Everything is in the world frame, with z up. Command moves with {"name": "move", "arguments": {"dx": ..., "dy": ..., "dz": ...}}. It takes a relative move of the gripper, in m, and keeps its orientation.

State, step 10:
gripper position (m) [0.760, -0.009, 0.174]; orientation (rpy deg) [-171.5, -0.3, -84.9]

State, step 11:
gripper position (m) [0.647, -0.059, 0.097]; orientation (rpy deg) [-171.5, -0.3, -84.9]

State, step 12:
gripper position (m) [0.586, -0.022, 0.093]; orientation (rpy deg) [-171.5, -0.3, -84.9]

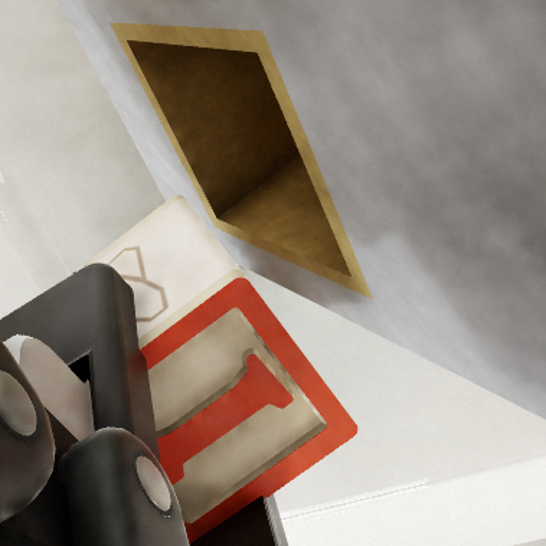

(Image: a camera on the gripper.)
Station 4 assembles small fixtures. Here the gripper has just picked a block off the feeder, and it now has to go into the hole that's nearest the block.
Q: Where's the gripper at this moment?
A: [0.586, -0.022, 0.093]

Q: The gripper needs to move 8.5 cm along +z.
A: {"name": "move", "arguments": {"dx": 0.000, "dy": 0.000, "dz": 0.085}}
